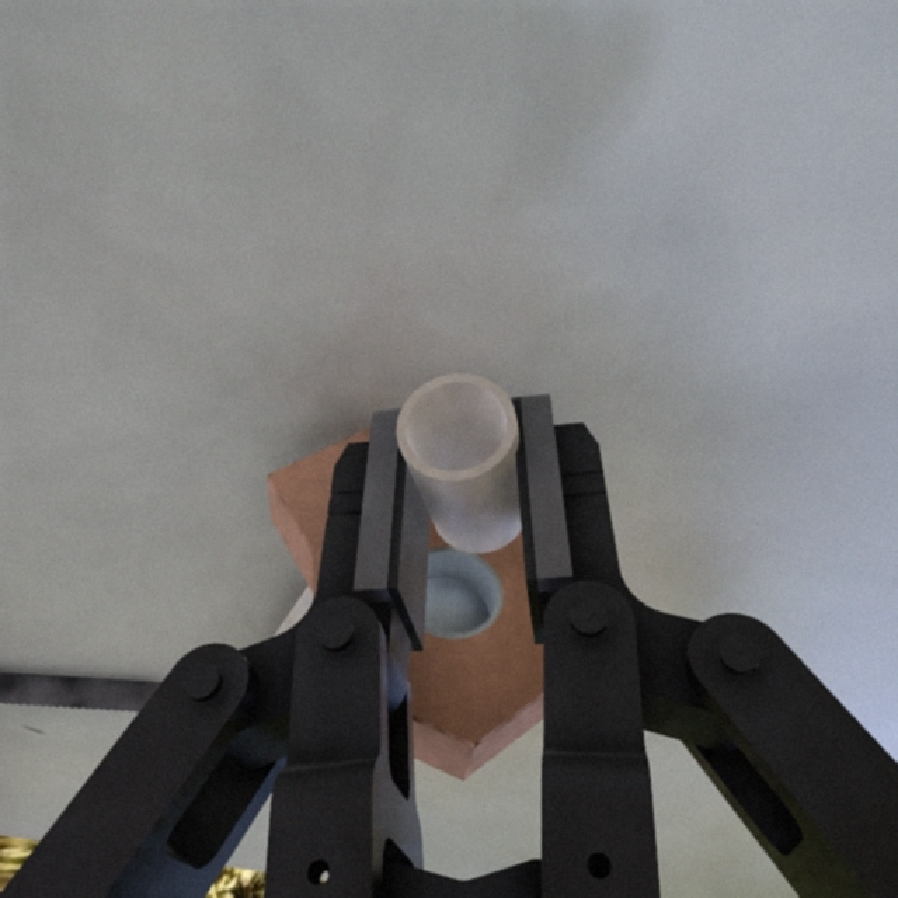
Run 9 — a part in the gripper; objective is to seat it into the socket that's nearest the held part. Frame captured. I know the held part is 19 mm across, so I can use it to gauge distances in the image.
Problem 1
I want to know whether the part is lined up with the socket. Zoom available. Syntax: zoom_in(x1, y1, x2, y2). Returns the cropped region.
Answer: zoom_in(290, 260, 710, 680)
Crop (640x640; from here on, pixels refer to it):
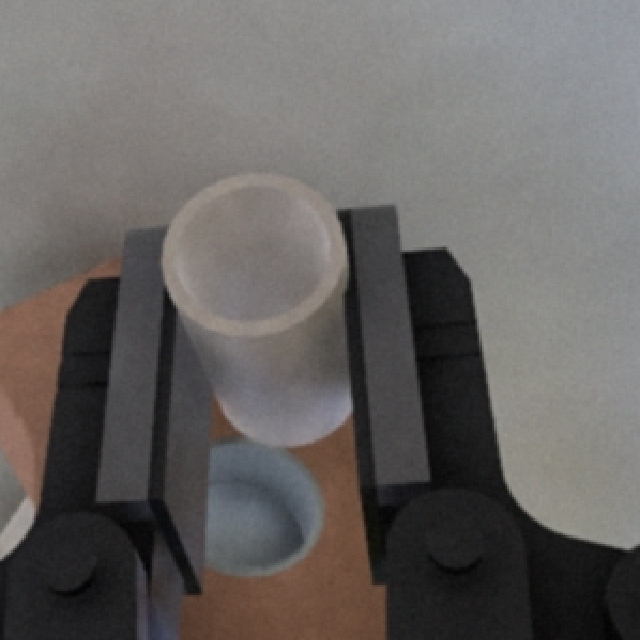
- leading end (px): (288, 376)
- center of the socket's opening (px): (244, 503)
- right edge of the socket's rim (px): (315, 519)
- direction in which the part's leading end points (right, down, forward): [0.14, 0.45, 0.88]
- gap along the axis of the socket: 26 mm
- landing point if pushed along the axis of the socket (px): (263, 483)
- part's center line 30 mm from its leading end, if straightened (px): (326, 210)
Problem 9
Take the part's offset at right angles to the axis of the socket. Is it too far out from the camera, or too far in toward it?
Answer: Too far out from the camera, 4 mm.
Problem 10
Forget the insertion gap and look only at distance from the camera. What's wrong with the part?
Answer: Too far from the camera.
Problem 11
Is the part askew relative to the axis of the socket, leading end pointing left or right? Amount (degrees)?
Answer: right, 11°
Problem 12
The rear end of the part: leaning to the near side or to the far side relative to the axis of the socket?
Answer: near side
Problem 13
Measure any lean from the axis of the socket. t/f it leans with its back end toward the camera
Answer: true
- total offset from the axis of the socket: 4 mm
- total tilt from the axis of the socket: 21°
